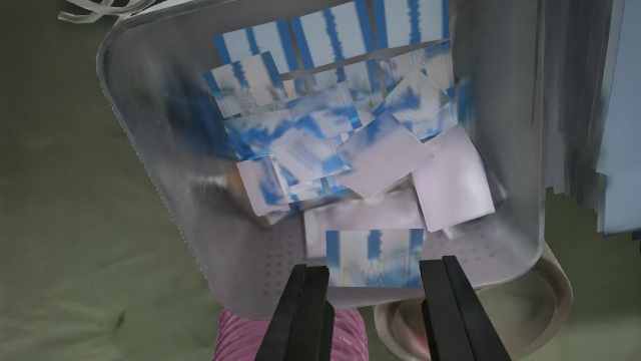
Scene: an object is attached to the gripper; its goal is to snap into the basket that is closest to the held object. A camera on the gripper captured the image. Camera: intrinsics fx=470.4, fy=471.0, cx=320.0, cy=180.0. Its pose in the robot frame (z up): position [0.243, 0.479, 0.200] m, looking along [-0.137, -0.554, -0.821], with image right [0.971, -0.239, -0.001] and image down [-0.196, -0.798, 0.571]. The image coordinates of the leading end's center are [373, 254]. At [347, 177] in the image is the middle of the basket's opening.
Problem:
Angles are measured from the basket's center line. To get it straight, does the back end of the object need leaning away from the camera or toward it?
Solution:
Away from the camera
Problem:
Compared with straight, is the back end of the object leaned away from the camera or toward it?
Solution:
Toward the camera
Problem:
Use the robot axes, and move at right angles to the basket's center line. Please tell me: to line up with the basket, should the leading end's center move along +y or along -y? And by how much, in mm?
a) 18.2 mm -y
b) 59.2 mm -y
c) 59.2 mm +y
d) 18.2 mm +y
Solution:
d
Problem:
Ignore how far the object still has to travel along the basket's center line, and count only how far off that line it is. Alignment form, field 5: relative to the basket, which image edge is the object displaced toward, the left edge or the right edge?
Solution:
Right edge
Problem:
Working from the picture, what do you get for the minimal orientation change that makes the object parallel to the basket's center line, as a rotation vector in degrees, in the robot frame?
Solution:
[10, -1, 0]
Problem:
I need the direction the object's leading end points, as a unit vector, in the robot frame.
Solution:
[-0.02, -0.17, -0.99]
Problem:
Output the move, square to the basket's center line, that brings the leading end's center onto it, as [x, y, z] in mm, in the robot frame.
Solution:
[-3.8, 18.2, 0.0]
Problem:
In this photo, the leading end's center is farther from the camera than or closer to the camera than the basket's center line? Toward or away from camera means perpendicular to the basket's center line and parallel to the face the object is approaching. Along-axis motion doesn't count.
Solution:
farther
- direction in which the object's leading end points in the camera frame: [0.02, -0.43, 0.90]
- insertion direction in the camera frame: [0.00, -0.57, 0.82]
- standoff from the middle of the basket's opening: 20.7 mm
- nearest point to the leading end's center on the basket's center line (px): [350, 215]
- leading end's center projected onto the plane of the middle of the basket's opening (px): [368, 215]
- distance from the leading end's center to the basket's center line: 18.6 mm
